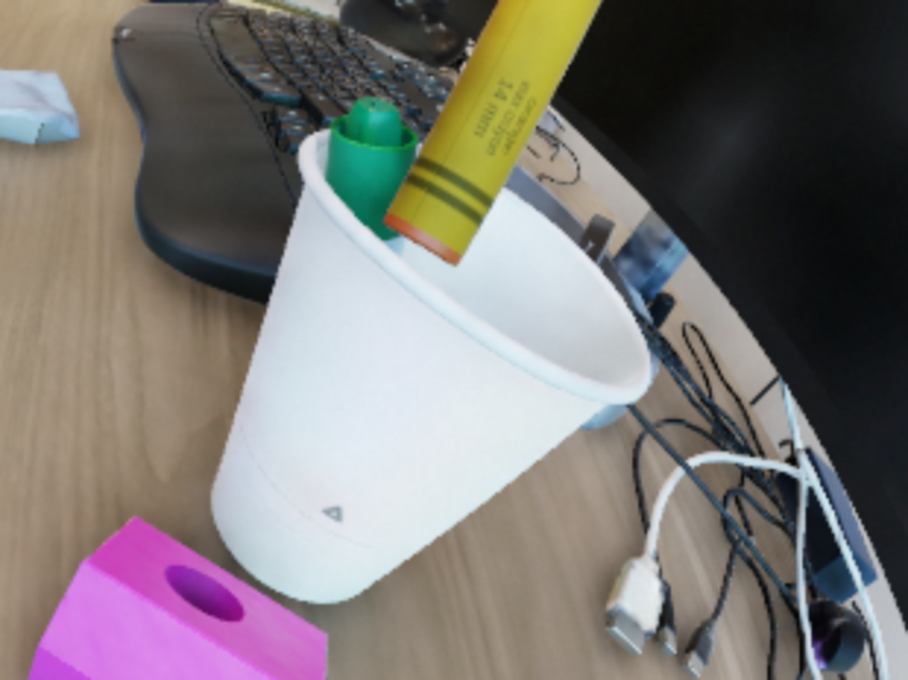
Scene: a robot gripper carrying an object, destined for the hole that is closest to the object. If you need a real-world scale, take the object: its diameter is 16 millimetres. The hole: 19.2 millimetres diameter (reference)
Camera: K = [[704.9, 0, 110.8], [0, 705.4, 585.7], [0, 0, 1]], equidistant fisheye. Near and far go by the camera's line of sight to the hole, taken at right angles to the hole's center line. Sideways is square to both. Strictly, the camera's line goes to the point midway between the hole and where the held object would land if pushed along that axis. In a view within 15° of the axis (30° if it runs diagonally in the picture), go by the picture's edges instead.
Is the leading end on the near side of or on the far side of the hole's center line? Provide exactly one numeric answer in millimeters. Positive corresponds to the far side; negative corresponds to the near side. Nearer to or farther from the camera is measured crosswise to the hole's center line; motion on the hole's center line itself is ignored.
-3.0

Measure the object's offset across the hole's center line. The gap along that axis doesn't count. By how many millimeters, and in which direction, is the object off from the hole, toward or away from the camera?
3.0 mm toward the camera

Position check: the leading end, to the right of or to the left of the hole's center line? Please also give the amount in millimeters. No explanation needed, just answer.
right, 1.0 mm

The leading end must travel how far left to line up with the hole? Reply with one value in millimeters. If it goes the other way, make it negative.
+1.0

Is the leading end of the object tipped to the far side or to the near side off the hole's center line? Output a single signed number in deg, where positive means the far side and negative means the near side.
+11

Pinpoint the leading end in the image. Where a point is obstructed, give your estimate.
(419, 245)

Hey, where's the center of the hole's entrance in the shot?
(205, 592)

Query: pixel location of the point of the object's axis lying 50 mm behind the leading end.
(537, 26)

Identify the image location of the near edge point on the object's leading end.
(419, 245)

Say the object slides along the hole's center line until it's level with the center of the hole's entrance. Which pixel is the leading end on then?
(206, 599)
